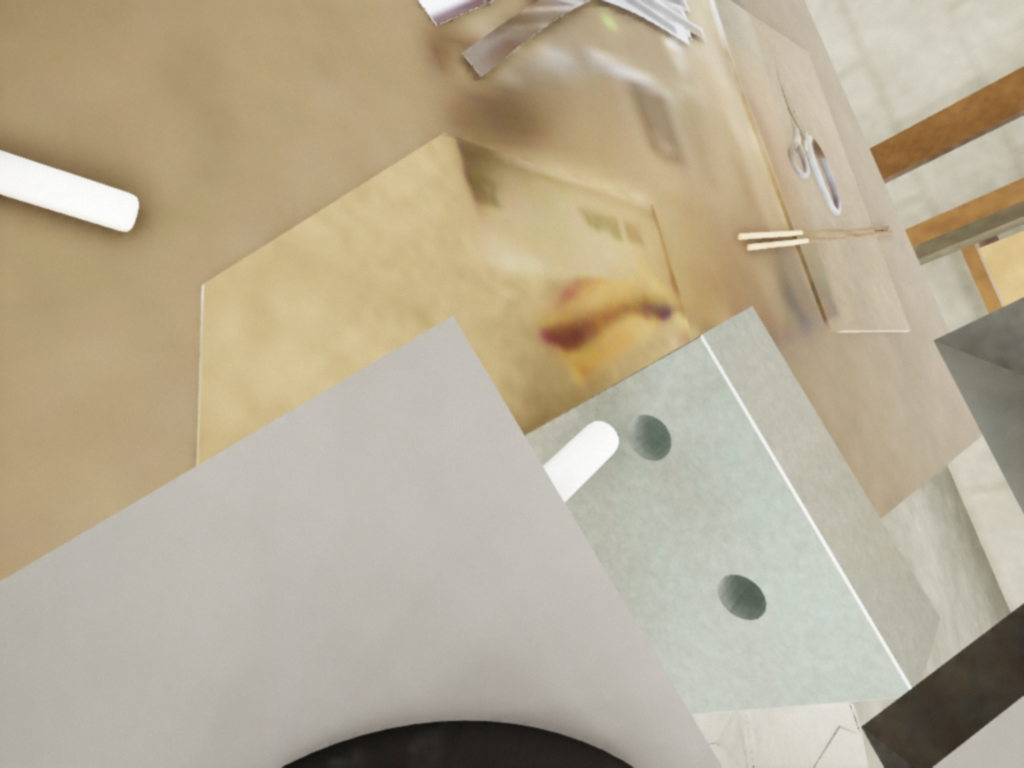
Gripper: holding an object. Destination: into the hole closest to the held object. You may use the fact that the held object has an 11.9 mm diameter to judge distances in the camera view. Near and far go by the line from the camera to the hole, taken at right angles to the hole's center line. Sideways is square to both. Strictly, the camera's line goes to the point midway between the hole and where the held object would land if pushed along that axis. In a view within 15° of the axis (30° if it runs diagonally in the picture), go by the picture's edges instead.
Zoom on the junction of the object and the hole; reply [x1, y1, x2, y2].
[510, 320, 710, 520]
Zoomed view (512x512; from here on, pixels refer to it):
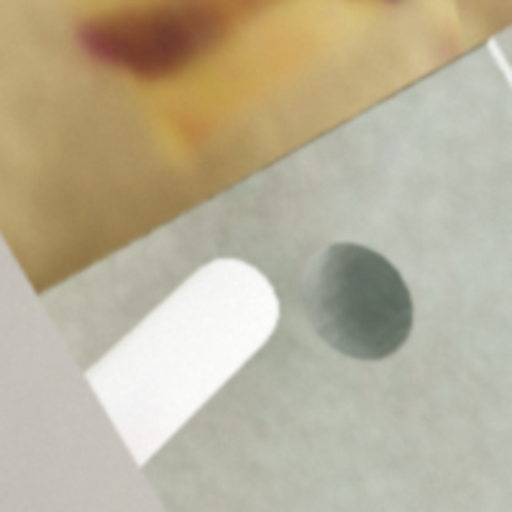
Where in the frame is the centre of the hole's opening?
[355, 302]
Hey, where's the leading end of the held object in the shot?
[242, 294]
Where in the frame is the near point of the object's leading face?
[270, 275]
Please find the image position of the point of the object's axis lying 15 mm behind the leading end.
[179, 355]
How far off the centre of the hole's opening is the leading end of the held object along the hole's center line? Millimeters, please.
16.8 mm
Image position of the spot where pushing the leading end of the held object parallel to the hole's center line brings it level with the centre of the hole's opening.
[308, 250]
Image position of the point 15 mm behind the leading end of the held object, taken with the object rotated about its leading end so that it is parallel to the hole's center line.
[175, 338]
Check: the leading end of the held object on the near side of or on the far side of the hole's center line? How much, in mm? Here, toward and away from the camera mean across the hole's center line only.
Far side, 1.3 mm
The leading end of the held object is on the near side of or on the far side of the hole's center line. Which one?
Far side
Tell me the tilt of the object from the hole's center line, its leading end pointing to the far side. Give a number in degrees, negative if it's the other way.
-4
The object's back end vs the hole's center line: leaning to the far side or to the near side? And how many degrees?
Far side, 4°
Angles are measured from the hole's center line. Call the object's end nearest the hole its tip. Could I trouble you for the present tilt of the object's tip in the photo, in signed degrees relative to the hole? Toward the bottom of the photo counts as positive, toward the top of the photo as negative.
-7°
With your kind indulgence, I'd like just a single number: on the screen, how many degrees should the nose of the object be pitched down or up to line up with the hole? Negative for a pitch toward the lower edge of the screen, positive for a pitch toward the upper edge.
-7°
